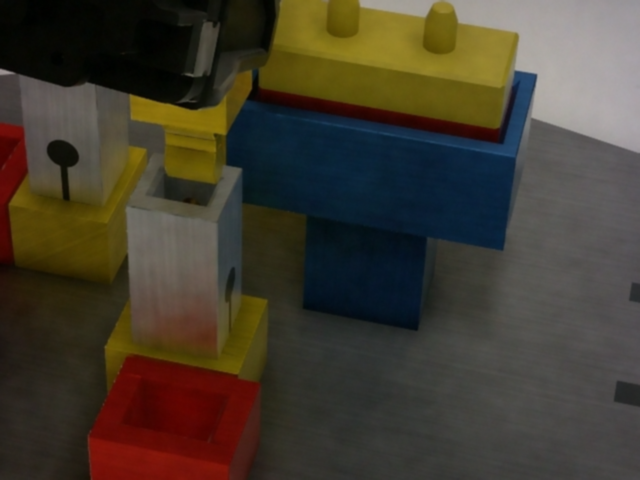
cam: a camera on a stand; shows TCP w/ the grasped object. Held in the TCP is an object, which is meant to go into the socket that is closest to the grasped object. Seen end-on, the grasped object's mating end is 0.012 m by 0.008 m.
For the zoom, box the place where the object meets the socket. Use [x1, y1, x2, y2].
[120, 110, 270, 260]
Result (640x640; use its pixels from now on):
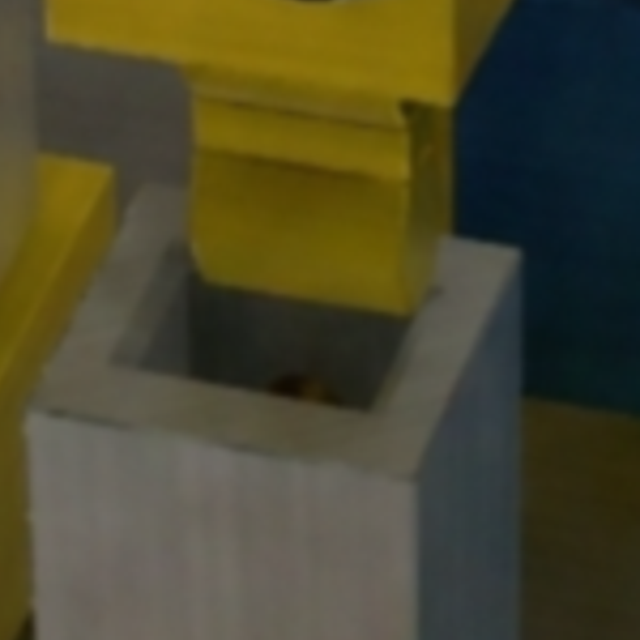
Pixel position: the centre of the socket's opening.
(276, 325)
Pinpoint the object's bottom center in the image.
(318, 280)
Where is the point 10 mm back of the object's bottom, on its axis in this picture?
(313, 127)
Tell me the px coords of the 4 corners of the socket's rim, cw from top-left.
(178, 245), (431, 291), (376, 408), (118, 359)
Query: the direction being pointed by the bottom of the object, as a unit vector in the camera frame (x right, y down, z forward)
[-0.02, 0.80, 0.60]
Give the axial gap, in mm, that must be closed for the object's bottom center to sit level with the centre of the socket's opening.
3.1 mm
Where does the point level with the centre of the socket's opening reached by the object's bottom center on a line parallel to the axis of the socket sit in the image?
(319, 325)
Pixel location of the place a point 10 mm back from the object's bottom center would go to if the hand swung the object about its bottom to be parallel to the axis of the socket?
(316, 133)
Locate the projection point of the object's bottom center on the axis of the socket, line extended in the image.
(275, 280)
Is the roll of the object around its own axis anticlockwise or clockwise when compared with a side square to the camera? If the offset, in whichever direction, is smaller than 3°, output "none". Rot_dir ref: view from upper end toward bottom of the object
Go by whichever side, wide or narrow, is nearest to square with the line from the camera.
clockwise
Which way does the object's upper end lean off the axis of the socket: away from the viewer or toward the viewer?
away
